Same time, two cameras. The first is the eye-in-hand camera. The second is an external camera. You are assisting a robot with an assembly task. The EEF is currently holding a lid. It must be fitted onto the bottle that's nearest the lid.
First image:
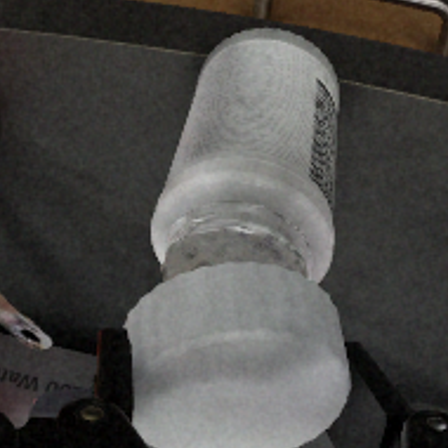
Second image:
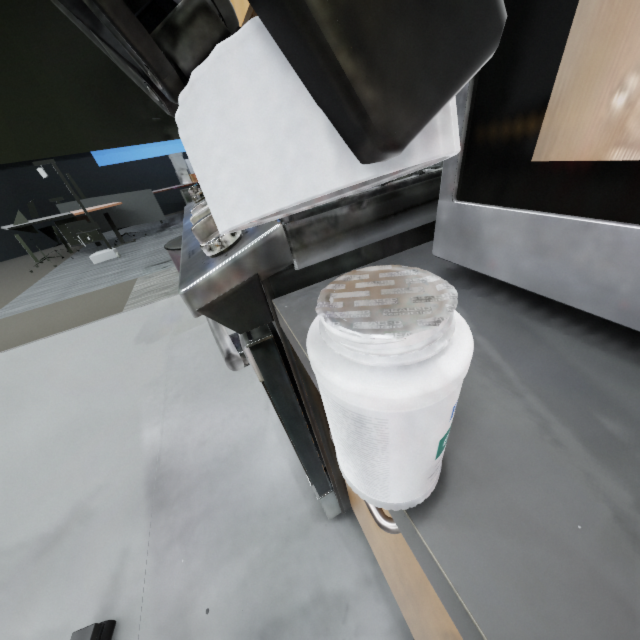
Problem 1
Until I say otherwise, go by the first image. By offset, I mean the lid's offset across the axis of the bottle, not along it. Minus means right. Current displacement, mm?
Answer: -2.1 mm
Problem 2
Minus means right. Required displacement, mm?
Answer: 2.1 mm
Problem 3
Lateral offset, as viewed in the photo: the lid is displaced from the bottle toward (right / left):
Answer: Right
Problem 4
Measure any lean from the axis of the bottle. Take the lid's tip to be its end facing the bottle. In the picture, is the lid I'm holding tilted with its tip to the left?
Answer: Yes
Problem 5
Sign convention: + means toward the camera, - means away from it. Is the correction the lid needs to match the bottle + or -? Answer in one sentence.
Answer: The correction is -.
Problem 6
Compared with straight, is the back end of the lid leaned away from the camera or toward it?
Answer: Toward the camera
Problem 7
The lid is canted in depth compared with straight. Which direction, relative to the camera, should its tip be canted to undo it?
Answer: Toward the camera
